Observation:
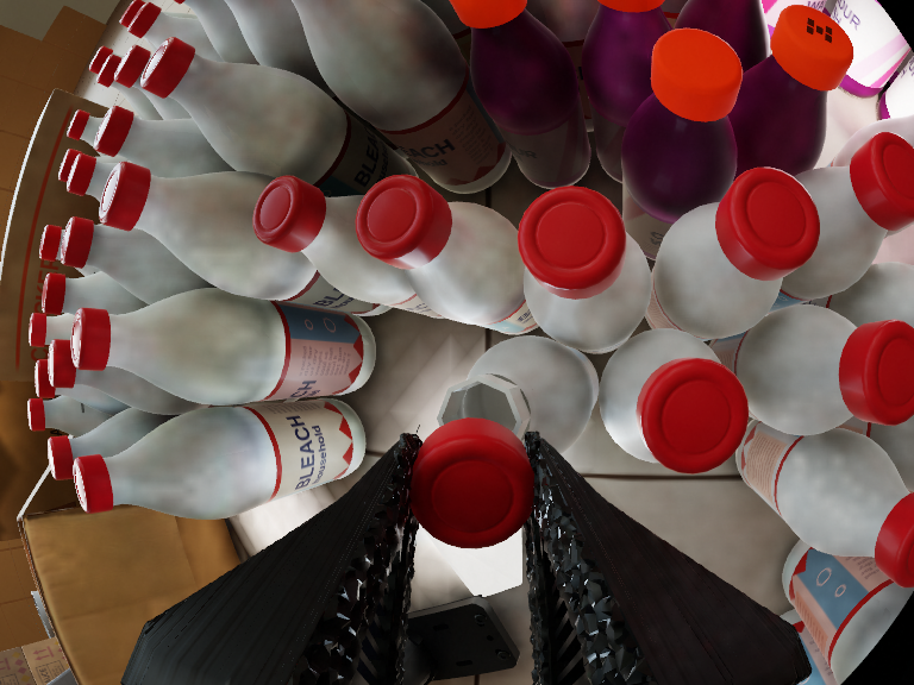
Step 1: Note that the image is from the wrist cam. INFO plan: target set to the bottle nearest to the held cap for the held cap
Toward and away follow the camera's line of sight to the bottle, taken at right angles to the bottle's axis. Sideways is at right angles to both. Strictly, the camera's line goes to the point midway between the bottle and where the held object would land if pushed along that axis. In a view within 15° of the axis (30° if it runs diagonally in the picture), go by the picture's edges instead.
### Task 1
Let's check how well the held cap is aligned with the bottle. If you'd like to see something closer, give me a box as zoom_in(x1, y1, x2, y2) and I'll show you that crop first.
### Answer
zoom_in(330, 300, 610, 580)
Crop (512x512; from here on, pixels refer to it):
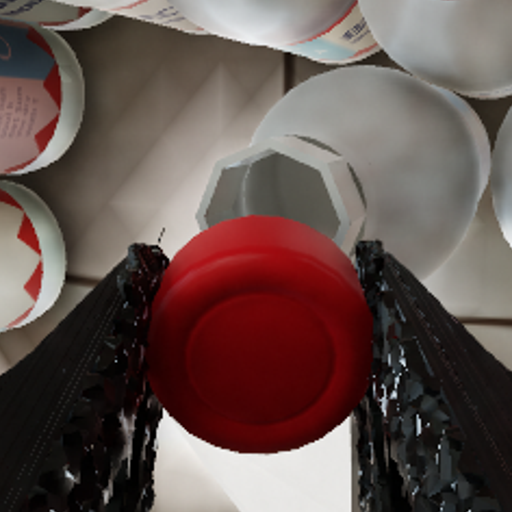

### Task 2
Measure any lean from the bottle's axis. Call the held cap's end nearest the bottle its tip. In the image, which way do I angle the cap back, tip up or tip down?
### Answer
Tip down

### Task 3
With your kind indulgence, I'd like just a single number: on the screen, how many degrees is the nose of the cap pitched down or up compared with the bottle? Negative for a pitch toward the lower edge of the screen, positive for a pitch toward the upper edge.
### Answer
+16°

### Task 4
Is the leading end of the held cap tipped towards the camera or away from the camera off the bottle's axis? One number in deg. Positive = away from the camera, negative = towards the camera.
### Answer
13

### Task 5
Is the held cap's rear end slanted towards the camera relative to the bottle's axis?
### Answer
yes

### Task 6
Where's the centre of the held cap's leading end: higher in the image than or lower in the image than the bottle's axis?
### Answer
lower

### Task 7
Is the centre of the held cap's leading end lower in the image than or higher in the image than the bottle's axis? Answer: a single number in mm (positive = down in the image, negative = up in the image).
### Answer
11.3

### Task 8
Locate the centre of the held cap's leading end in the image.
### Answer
[260, 317]

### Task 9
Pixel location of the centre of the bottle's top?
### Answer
[270, 220]

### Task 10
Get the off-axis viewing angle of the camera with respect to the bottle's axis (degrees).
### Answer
21 degrees

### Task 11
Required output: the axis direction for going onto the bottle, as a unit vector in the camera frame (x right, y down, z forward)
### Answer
[0.38, 0.05, 0.92]

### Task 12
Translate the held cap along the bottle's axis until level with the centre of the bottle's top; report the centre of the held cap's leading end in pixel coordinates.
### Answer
[279, 302]
